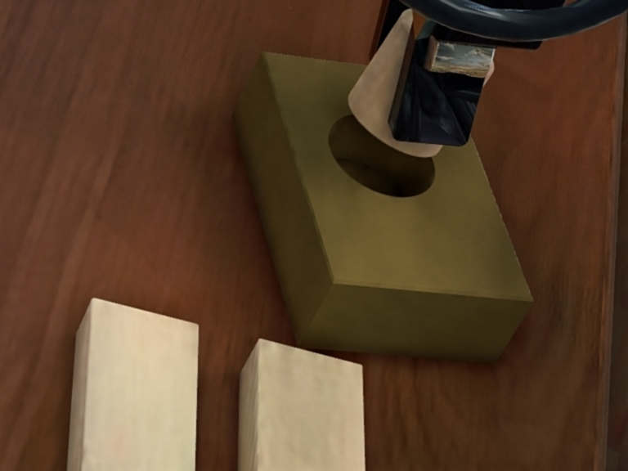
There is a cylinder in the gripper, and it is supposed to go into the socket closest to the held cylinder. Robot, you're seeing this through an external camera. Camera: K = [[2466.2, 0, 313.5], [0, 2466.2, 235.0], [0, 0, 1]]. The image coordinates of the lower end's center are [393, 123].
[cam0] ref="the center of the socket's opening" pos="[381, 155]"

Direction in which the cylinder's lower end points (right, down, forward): [-0.49, 0.75, 0.45]
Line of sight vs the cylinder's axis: 66°
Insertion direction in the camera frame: [-0.36, 0.68, 0.64]
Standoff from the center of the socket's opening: 10.4 mm
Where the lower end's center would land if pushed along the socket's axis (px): [379, 150]
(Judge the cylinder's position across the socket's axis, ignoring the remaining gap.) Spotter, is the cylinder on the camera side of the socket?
No
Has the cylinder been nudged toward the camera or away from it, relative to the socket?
Away from it
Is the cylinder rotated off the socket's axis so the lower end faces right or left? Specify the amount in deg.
5° left
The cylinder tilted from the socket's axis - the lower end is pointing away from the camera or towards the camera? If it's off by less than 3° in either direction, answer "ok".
Towards
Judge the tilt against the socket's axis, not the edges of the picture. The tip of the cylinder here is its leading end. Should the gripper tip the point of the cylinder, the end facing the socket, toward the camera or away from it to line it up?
Away from it
